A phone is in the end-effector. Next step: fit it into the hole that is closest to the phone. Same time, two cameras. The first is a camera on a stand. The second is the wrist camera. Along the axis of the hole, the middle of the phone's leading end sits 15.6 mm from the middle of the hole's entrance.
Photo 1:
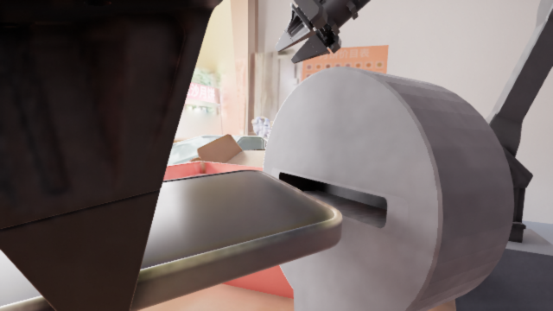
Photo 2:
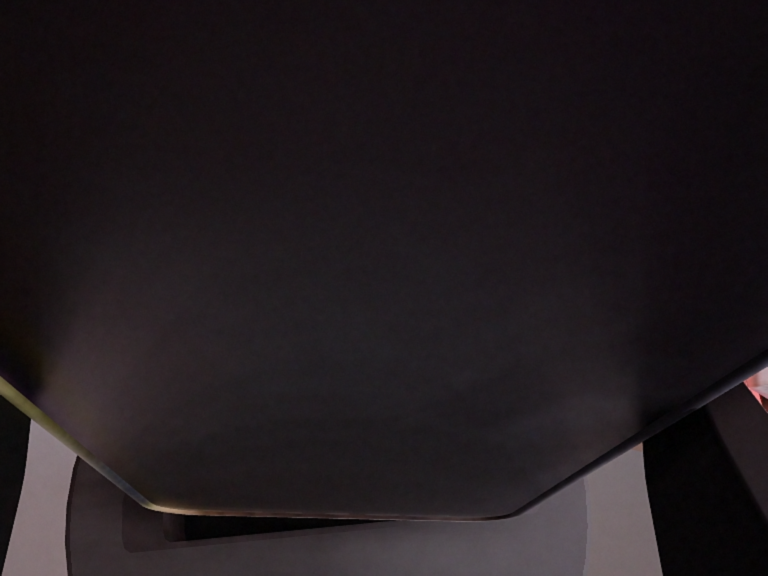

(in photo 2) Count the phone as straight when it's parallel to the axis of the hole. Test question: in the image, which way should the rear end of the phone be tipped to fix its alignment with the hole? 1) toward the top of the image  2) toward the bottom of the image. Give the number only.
2

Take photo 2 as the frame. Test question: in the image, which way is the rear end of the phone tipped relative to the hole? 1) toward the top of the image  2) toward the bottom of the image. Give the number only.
1

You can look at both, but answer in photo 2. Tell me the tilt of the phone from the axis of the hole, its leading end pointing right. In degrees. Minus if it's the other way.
-0.2

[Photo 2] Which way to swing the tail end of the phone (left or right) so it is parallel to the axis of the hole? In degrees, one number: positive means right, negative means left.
-0.2

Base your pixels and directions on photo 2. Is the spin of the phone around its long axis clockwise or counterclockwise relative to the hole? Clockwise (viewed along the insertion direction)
Clockwise

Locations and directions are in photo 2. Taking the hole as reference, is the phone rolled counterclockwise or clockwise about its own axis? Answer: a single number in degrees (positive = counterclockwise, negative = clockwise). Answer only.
-6.6
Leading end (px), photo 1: (295, 196)
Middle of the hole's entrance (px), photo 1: (320, 194)
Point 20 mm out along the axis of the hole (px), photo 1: (287, 197)
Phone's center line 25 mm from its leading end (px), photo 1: (248, 206)
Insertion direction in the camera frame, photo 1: [0.86, 0.00, 0.52]
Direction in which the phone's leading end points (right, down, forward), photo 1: [0.86, -0.10, 0.50]
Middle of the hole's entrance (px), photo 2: (336, 498)
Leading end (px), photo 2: (335, 494)
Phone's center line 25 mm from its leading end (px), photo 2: (338, 471)
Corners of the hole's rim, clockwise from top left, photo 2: (163, 485), (497, 456), (505, 509), (162, 543)
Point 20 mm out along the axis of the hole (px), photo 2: (338, 491)
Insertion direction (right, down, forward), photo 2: [-0.08, 0.34, 0.94]
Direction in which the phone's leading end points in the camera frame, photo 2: [-0.08, 0.43, 0.90]
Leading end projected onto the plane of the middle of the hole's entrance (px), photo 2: (333, 499)
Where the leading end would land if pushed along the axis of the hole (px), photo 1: (321, 194)
